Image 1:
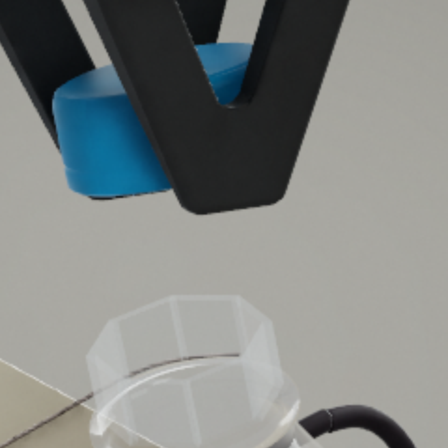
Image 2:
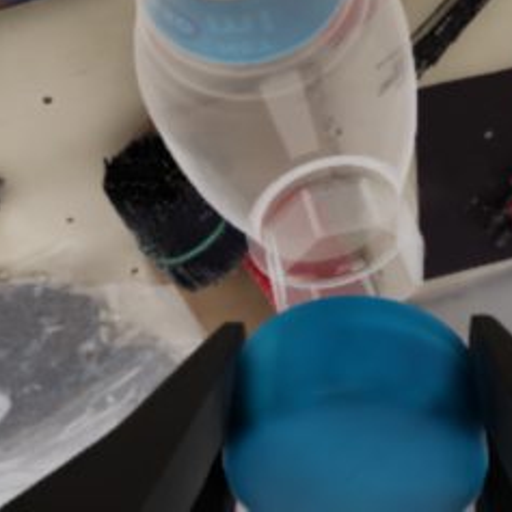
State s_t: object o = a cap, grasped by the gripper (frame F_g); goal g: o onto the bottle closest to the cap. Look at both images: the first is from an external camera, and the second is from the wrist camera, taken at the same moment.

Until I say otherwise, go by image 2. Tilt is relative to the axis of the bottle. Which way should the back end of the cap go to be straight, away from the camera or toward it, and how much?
Away from the camera, 8 degrees.
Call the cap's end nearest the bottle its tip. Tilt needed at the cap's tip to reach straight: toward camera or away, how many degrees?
Toward, 8°
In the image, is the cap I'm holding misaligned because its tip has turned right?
Yes
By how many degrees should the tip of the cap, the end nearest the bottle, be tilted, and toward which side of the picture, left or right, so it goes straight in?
13° to the left
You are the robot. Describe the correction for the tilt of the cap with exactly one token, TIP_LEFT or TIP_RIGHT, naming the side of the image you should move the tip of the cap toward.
TIP_LEFT
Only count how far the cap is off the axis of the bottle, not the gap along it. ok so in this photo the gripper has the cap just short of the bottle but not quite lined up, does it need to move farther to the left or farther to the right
farther to the right
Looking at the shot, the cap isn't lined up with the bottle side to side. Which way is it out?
Left
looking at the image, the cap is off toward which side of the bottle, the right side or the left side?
the left side
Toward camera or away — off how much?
9 mm toward the camera.
